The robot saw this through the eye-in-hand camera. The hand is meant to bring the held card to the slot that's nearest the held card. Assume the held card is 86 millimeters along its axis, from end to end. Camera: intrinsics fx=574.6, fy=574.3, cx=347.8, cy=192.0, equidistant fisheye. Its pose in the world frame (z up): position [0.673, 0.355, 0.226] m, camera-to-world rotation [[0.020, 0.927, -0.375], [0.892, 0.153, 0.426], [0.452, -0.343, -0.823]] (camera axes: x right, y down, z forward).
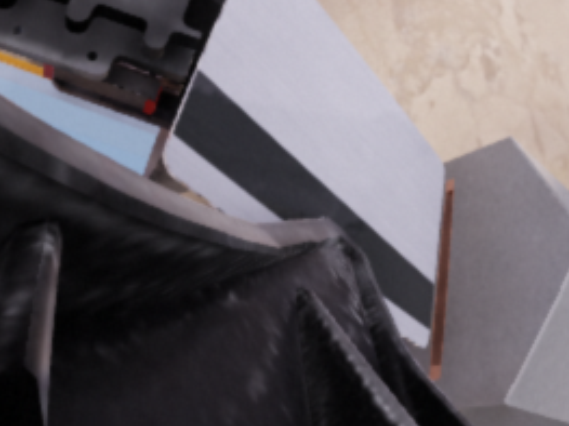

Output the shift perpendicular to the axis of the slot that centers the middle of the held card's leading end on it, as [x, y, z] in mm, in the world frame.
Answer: [-2.9, -2.6, -11.3]

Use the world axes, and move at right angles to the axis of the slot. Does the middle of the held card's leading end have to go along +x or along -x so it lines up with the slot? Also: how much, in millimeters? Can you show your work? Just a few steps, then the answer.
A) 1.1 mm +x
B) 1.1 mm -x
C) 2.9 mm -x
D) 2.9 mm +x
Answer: Move down in the image ≈ 4.2 mm, along [0.80, -0.32, -0.50]
Move farther from the camera ≈ 11.2 mm, along [-0.56, -0.12, -0.82]
x: 4.2 × 0.8 + 11.2 × -0.56 = -2.9 mm
Answer: C

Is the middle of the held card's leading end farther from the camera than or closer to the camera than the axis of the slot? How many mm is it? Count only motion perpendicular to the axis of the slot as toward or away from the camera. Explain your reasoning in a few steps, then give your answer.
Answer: Leading end at (436, 251), slot at (443, 272)
Gap along the axis ≈ 17.5 mm
Pushed straight in, it lands at (474, 274)
Its miss has a component of 28.0 px closer to the camera
Scale that way ≈ 2.5 px/mm
Offset = 28.0 / 2.5 = 11.2 mm
Answer: Closer, 11.2 mm

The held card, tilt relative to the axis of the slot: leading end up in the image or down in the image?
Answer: Down

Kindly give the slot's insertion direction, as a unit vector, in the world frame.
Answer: [0.21, 0.94, -0.27]

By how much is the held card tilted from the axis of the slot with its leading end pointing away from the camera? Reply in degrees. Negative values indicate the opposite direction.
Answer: 12

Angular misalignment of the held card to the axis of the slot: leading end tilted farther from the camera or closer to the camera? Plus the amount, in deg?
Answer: Farther, 12 degrees

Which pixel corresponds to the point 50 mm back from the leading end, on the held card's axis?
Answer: (332, 146)

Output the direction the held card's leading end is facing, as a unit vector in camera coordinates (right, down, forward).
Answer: [0.52, 0.49, 0.69]

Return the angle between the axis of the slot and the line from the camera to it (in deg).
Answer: 45 degrees

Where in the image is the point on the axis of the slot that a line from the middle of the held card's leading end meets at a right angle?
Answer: (404, 251)
